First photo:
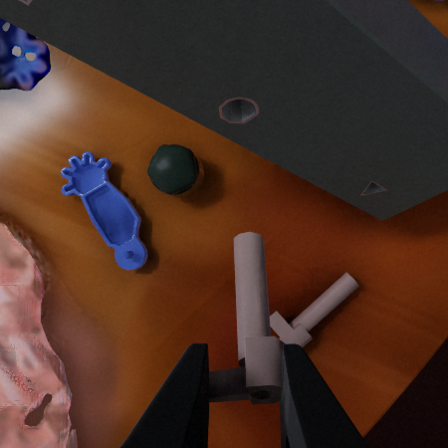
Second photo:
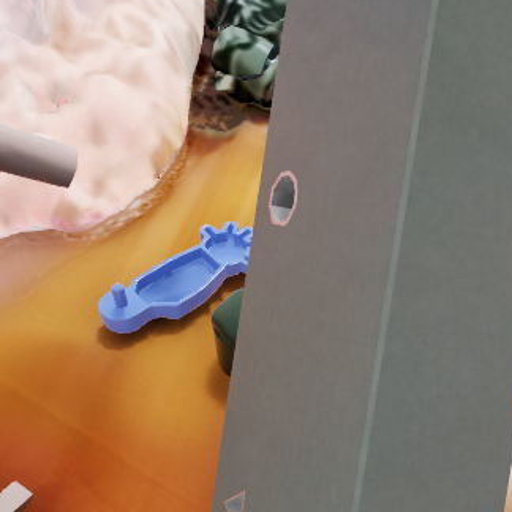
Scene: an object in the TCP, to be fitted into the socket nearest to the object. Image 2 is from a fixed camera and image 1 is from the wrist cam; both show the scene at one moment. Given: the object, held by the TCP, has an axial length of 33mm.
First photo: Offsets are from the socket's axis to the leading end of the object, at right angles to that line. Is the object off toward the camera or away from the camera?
away from the camera
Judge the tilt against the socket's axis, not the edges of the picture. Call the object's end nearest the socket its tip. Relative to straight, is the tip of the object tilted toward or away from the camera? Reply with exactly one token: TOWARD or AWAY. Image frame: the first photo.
AWAY
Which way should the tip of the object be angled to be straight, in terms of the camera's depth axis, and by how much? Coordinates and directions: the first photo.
Toward the camera, 6.2°
